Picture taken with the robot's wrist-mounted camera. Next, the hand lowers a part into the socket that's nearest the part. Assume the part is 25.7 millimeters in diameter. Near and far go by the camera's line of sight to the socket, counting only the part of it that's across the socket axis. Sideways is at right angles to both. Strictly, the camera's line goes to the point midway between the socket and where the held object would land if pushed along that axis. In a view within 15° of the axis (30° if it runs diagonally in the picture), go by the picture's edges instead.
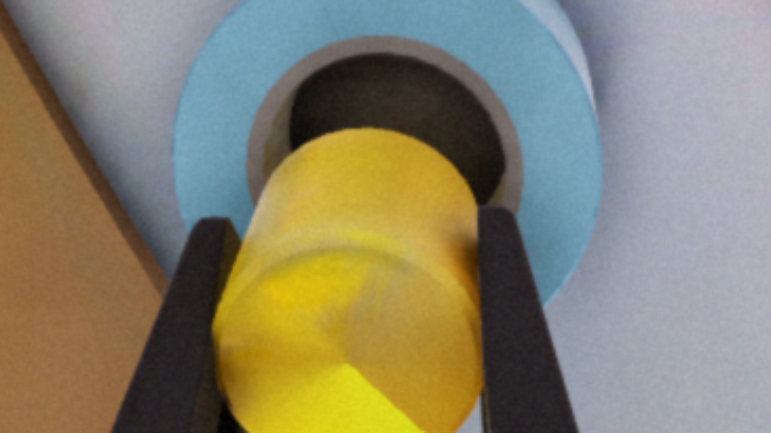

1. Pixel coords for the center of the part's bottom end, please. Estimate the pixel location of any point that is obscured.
(368, 235)

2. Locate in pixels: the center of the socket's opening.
(383, 174)

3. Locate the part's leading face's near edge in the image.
(409, 136)

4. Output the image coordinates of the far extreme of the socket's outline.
(341, 278)

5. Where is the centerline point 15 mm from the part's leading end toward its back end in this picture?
(358, 294)

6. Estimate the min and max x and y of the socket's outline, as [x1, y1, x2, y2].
[262, 52, 506, 287]

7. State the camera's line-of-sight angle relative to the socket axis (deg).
18

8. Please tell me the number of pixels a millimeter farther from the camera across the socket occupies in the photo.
8.3

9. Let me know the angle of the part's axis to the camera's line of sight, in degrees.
24

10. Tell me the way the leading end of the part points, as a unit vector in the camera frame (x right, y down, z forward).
[0.01, -0.41, 0.91]

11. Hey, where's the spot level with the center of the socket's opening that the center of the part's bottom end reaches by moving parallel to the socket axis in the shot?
(371, 228)

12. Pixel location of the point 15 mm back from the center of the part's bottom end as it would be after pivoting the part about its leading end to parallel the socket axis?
(348, 285)

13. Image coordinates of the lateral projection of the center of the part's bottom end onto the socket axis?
(380, 181)

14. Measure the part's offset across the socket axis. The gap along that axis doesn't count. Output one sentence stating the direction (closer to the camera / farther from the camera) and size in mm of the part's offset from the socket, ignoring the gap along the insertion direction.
The part is 6.6 mm farther from the camera.

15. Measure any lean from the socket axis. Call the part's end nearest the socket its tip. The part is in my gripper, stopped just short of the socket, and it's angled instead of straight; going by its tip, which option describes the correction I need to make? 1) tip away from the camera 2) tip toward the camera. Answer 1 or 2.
1

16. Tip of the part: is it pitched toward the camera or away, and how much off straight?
Toward, 2°

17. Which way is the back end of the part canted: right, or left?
It's canted right.

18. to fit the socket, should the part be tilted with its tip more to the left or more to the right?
right

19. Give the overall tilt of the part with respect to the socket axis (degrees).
6
